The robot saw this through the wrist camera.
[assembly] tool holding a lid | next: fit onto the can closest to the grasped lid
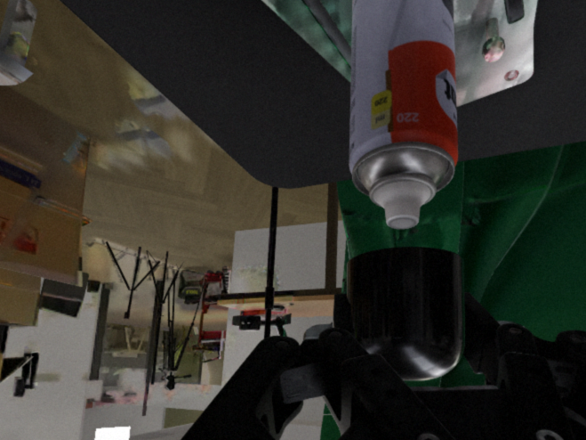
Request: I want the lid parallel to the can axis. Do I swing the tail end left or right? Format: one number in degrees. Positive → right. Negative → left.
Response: 0

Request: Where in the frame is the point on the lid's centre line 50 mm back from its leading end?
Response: (404, 373)

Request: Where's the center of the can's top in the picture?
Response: (402, 223)

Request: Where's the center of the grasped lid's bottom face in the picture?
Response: (403, 265)

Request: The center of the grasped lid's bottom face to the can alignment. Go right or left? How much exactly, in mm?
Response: 0 mm

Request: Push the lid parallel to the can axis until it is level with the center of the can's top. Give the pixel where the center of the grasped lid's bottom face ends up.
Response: (403, 222)

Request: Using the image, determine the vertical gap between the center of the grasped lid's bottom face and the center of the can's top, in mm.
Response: 21 mm
